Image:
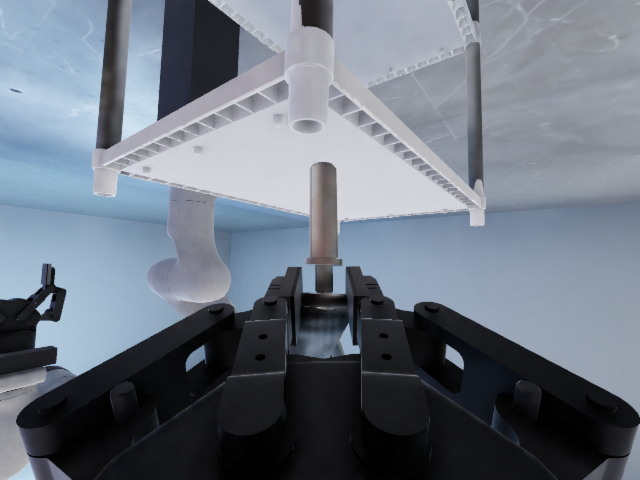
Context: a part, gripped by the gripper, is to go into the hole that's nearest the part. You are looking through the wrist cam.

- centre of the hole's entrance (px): [307, 127]
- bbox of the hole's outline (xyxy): [293, 120, 322, 133]
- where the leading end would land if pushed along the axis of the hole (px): [323, 127]
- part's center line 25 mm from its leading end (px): [321, 213]
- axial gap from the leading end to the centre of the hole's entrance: 19.6 mm
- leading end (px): [322, 164]

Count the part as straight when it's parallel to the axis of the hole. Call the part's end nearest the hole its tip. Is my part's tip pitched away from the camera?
No.

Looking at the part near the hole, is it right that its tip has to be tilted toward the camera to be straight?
No

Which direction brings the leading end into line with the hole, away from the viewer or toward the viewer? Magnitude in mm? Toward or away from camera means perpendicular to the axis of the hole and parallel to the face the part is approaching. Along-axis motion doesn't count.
0.1 mm toward

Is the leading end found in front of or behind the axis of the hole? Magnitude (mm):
0.1 mm behind
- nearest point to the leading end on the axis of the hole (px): [307, 164]
